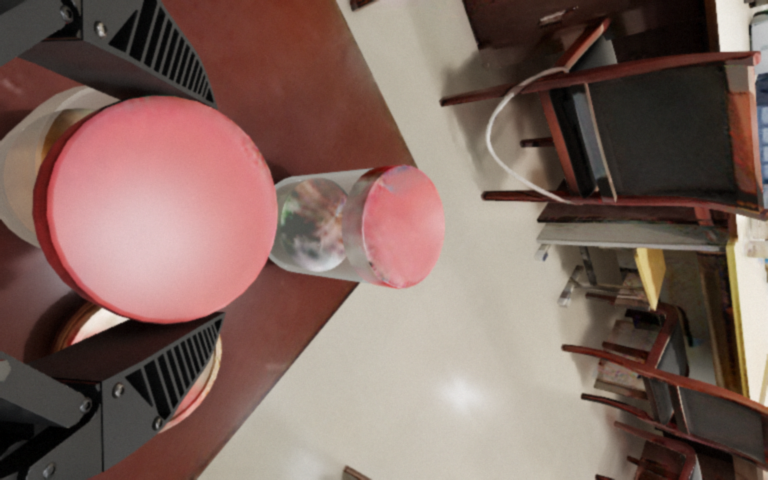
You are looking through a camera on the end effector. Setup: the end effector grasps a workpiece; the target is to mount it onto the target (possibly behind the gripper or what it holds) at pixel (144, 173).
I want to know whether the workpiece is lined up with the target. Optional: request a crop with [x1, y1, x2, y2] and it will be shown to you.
[0, 0, 440, 440]
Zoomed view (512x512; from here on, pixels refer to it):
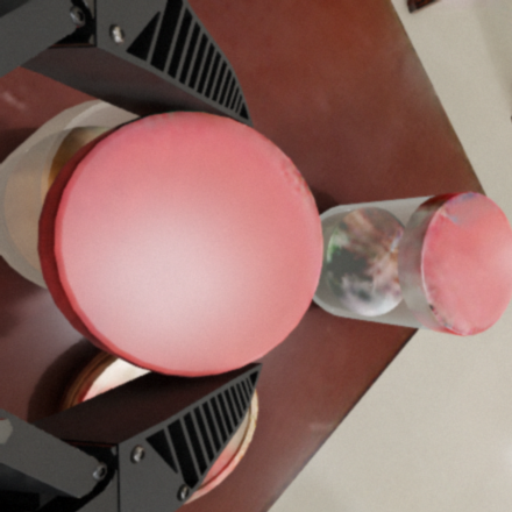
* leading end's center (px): [189, 245]
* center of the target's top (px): [167, 201]
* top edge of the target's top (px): [149, 93]
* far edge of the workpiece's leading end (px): [298, 231]
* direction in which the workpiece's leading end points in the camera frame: [-0.72, -0.05, 0.69]
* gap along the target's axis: 16.0 mm
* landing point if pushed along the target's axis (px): [170, 245]
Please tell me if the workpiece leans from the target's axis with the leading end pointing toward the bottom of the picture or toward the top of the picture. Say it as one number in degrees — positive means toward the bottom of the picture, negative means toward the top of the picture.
-1
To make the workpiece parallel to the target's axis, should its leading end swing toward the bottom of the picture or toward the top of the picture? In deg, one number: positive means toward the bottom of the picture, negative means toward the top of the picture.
+1
